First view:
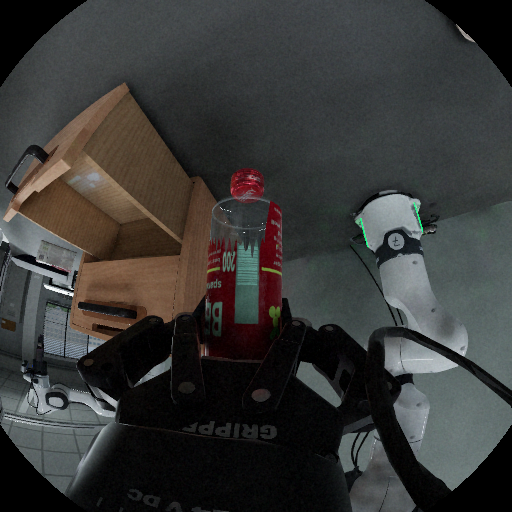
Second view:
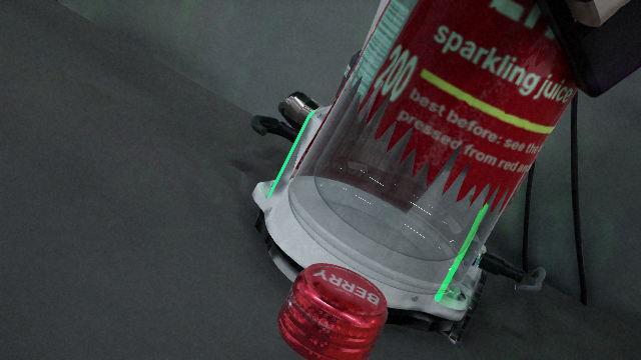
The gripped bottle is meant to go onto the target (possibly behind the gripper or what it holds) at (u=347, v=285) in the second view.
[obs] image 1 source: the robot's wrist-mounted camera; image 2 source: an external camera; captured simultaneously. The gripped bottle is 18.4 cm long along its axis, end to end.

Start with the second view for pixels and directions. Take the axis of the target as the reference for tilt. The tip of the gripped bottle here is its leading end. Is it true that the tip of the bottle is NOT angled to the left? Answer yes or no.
no

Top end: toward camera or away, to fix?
toward

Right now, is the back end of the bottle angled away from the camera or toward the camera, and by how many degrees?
Away from the camera, 3 degrees
